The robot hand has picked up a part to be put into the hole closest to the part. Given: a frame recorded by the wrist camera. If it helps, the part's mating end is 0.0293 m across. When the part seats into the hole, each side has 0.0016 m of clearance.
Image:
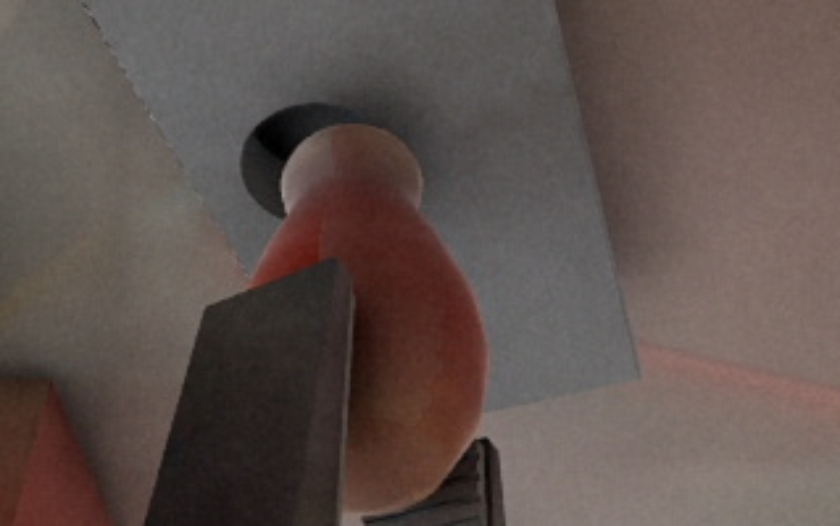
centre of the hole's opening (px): (317, 169)
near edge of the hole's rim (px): (316, 103)
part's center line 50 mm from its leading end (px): (357, 367)
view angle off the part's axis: 38 degrees
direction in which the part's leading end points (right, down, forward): [-0.01, -0.73, 0.68]
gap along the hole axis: 10.5 mm
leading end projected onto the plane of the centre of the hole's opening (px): (350, 146)
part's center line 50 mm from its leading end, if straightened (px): (353, 367)

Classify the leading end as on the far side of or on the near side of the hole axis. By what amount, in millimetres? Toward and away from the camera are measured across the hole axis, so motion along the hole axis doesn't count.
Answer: near side, 5.9 mm

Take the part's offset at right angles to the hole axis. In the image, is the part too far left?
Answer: No

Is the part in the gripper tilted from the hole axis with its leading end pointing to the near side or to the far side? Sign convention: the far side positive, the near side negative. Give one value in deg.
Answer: 0

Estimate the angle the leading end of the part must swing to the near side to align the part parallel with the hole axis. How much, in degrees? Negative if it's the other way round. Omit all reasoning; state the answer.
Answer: 0
